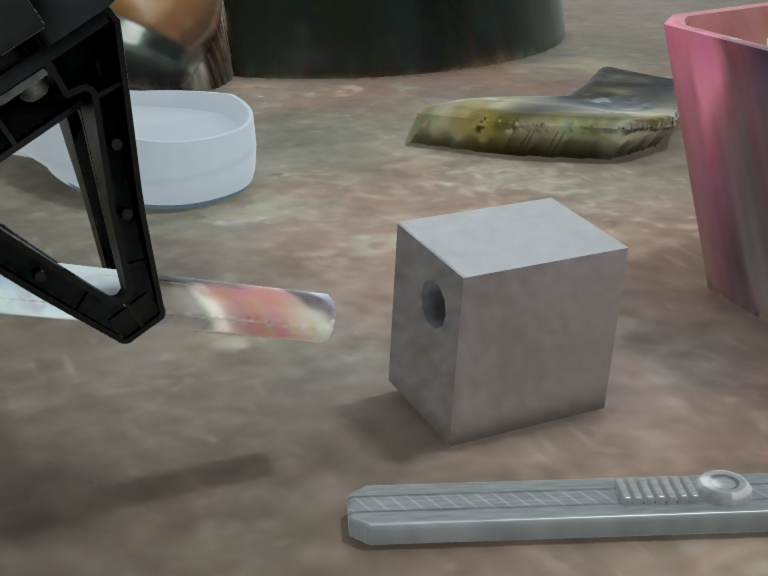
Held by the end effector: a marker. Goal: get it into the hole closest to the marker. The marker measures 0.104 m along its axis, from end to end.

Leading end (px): [324, 318]
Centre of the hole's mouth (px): [433, 304]
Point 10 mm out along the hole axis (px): [402, 310]
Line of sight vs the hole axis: 63°
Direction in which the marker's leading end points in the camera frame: [0.87, 0.10, 0.47]
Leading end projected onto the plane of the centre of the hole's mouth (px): [431, 298]
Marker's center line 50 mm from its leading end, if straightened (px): [151, 351]

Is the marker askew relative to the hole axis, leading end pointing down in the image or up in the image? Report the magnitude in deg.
Down, 15°

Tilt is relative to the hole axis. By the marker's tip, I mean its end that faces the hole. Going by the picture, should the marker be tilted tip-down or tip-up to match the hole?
tip-up

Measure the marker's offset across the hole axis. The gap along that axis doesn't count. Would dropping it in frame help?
Yes

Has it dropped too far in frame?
No

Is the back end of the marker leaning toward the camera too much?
Yes
